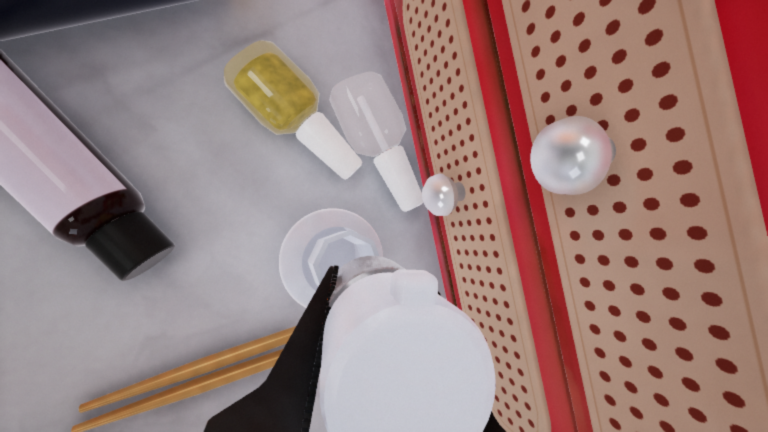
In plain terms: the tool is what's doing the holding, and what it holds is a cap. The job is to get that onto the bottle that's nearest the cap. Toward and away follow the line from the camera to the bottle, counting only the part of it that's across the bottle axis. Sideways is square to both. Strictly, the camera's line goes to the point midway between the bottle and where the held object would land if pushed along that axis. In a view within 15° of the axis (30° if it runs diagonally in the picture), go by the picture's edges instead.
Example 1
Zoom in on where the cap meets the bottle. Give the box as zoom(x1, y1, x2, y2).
zoom(260, 90, 560, 390)
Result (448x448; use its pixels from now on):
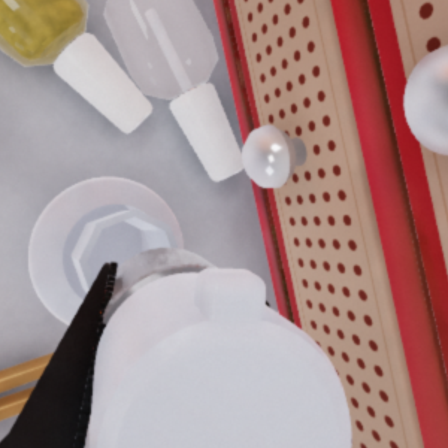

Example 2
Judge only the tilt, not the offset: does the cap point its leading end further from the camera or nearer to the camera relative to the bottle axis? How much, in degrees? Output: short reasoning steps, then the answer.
Leading end at (164,315)
30 mm back along its center line: (197,382)
If it were straight, that would be at (232,360)
The difference has a component of 22.0 px nearer to the camera
At about 7.68 px/mm, that's 22.0 / 7.68 = 2.9 mm
Its back end leans asin(2.9 / 30) = 6° that way, so its leading end points further from the camera
Final answer: 6° further

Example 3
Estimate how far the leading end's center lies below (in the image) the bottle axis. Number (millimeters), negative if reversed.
+5.9

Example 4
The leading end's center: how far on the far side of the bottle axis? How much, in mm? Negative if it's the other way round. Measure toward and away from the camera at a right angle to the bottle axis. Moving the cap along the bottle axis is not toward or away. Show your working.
Leading end at (164,315), bottle at (133,262)
Gap along the axis ≈ 5.2 mm
Pushed straight on, it lands at (157,310)
Its miss has a component of 43.7 px further from the camera
Scale that way ≈ 5.01 px/mm
Offset = 43.7 / 5.01 = 8.7 mm
Final answer: +8.7

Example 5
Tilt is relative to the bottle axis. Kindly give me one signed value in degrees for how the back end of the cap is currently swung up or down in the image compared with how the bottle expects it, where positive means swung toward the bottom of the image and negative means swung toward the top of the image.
+8°

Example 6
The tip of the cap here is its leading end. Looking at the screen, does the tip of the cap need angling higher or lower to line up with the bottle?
Lower

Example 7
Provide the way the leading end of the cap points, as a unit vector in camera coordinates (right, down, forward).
[-0.17, 0.01, 0.99]
